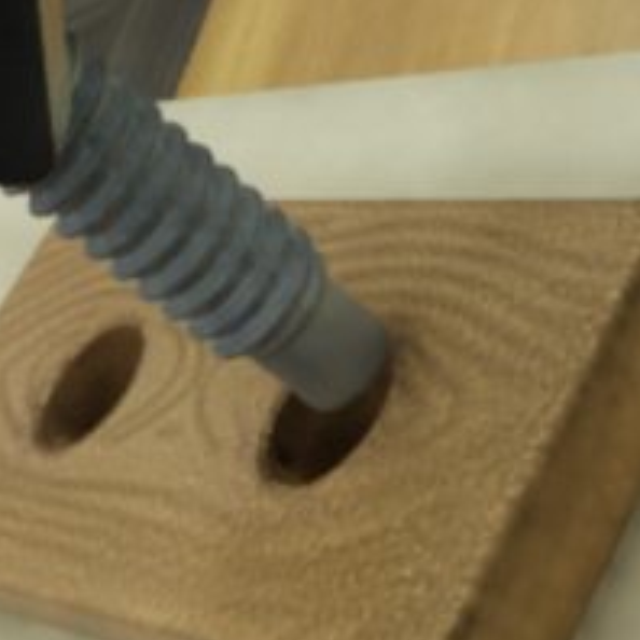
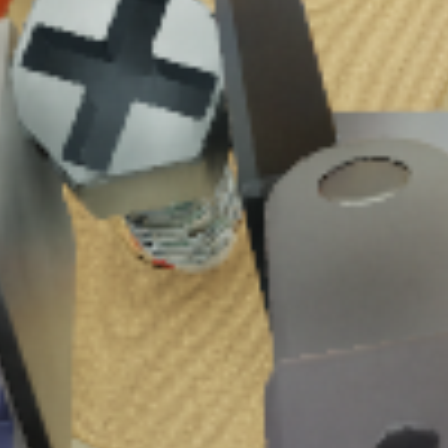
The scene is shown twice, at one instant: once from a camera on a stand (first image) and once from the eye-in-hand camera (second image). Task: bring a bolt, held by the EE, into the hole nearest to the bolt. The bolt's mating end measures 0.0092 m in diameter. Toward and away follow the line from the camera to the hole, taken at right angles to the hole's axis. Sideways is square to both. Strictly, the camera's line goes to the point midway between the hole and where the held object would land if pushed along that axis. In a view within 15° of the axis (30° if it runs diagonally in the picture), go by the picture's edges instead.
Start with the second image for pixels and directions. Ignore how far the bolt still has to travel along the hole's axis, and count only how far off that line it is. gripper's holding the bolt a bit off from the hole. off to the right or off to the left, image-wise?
to the right
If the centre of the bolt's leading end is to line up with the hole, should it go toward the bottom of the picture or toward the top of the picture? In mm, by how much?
Up, 3.3 mm
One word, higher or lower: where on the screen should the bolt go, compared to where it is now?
higher
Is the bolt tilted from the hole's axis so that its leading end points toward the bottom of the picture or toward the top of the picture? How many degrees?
Down, 1 deg
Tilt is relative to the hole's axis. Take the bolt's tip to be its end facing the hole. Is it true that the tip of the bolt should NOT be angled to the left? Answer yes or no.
yes
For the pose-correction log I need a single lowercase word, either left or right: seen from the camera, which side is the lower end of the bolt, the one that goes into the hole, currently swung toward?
left
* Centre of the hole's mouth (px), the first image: [324, 409]
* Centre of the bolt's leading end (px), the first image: [354, 368]
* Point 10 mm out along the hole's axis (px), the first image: [229, 339]
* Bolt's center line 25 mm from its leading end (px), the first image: [100, 164]
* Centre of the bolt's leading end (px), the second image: [196, 233]
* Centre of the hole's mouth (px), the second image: [178, 204]
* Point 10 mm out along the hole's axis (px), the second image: [159, 181]
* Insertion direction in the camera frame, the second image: [0.20, 0.23, 0.95]
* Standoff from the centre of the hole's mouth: 0.7 mm
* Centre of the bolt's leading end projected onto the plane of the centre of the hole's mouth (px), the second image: [197, 234]
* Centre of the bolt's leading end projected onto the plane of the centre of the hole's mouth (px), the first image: [360, 373]
